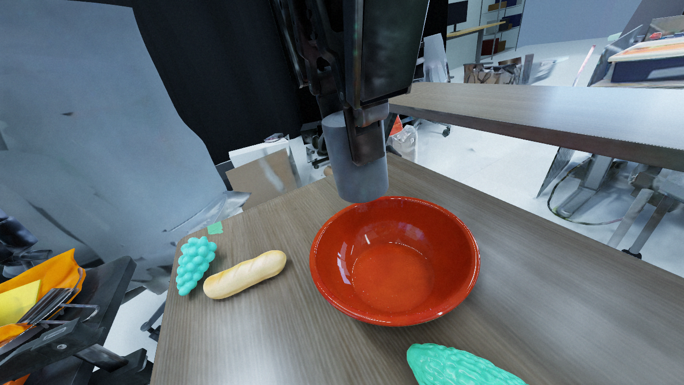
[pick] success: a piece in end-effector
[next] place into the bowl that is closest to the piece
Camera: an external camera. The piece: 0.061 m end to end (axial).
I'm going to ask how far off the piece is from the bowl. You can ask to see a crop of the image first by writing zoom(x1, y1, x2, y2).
zoom(190, 35, 540, 385)
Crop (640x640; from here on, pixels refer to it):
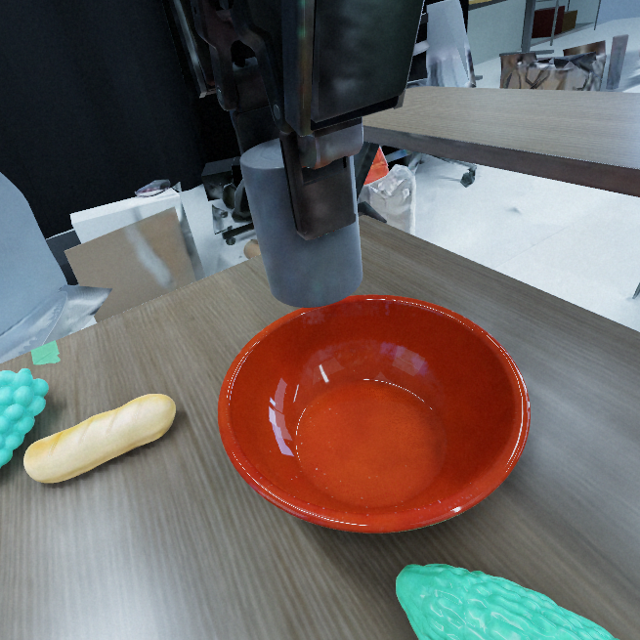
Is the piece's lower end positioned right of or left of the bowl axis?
left
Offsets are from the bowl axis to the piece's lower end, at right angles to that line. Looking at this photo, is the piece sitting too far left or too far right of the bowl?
It's sitting too far left.
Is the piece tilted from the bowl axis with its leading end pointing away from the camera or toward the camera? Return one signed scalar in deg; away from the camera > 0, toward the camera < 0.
0
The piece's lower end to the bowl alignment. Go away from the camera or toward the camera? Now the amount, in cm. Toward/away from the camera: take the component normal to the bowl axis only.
0.28 cm away
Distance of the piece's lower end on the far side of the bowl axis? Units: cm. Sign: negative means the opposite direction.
-0.28
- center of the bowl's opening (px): (360, 377)
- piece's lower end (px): (315, 280)
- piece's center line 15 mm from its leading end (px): (311, 251)
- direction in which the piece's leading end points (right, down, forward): [0.18, 0.83, 0.53]
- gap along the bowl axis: 6.77 cm
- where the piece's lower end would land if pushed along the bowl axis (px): (333, 384)
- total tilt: 1°
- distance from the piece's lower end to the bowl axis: 1.50 cm
